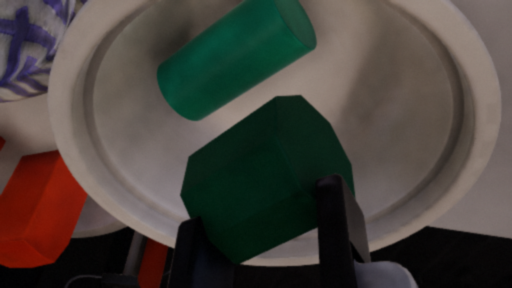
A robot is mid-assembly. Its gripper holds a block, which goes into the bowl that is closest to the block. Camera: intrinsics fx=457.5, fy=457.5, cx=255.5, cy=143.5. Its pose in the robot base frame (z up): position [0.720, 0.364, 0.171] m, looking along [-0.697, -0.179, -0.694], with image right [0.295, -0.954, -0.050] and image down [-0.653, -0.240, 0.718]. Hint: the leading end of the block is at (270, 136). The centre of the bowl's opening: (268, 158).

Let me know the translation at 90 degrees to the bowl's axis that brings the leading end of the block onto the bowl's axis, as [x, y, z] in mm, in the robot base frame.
[-11.7, -3.2, 0.0]

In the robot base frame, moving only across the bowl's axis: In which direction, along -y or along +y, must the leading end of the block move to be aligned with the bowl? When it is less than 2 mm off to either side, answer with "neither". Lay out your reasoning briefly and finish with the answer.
Move right ≈ -0.3 mm, along [0.29, -0.96, 0.00]
Move to the far side ≈ 12.1 mm, along [-0.96, -0.29, 0.00]
y: -0.3 × -0.96 + 12.1 × -0.29 = -3.2 mm
So: -y

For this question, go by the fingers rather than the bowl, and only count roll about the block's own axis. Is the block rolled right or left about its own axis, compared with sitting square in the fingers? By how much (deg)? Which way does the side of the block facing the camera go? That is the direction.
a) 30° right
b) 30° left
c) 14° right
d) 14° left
d

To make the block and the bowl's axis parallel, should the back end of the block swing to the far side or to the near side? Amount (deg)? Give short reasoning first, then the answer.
If it were straight, the block would be seen about 45° from end-on
It's seen about 44° from end-on
Its back end leans 45 - 44 = 1° to the near side, so its leading end points to the far side
So: Far side, 1°

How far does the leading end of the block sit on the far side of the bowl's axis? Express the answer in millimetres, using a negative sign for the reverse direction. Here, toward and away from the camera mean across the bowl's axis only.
-12.1

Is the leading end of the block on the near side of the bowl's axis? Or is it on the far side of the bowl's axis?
Near side

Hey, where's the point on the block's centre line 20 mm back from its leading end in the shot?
(268, 181)

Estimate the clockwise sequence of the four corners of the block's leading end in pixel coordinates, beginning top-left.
(212, 147), (298, 91), (333, 124), (247, 173)

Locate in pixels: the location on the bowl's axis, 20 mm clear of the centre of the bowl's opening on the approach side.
(267, 202)

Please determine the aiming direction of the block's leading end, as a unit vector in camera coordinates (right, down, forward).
[0.05, -0.71, 0.71]

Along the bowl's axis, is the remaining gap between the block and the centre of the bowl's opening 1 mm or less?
Yes

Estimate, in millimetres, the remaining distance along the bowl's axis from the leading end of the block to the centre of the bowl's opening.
0.9 mm

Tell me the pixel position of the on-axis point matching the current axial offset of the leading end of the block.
(268, 160)

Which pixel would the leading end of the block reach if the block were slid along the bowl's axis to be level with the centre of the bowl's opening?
(270, 134)
